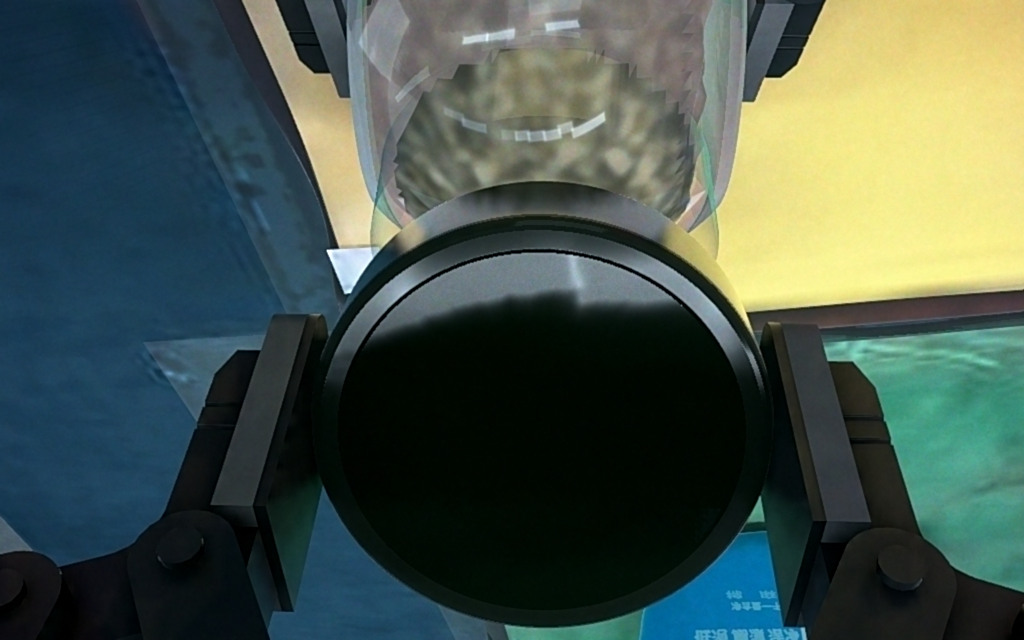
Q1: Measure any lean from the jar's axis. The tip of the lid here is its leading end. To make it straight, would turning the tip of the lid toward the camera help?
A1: Yes
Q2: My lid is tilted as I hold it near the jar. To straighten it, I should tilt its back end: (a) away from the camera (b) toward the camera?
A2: a
